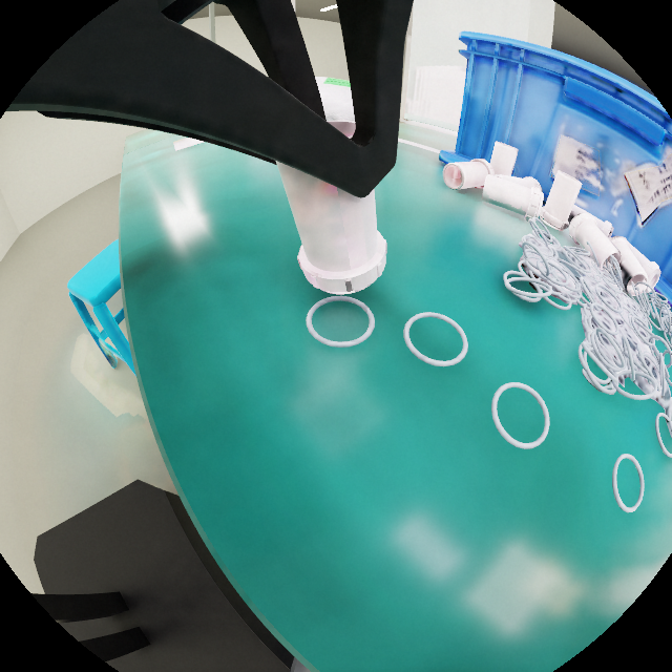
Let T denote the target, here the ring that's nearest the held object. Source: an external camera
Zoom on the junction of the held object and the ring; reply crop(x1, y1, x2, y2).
crop(200, 140, 490, 430)
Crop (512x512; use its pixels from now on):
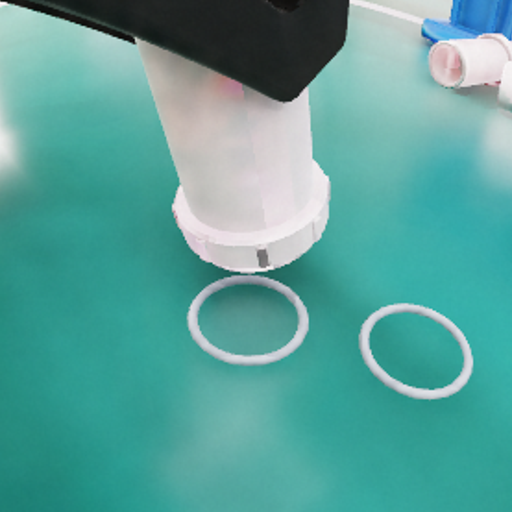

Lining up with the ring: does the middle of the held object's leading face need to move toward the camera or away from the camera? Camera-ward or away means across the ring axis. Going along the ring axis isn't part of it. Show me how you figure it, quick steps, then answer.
Lower end at (256,225), ring at (248,314)
Gap along the axis ≈ 10.5 mm
Pushed straight on, it lands at (254,263)
Its miss has a component of 51.1 px away from the camera
Scale that way ≈ 3.26 px/mm
Offset = 51.1 / 3.26 = 15.7 mm
Answer: Toward

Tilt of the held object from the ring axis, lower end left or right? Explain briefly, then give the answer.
Lower end at (256,225)
30 mm back along its center line: (233,100)
If it were straight, that would be at (263,88)
The difference has a component of 28.9 px left
At about 5.95 px/mm, that's 28.9 / 5.95 = 4.9 mm
Its upper end leans asin(4.9 / 30) = 9° that way, so its lower end points right
Answer: Right

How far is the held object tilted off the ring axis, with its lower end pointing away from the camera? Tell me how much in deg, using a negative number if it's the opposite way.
9

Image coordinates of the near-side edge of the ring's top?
(246,362)

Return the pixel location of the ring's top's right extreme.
(309,317)

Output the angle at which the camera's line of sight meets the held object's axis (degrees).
46

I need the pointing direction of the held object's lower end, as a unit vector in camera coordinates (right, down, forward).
[0.15, 0.51, 0.85]
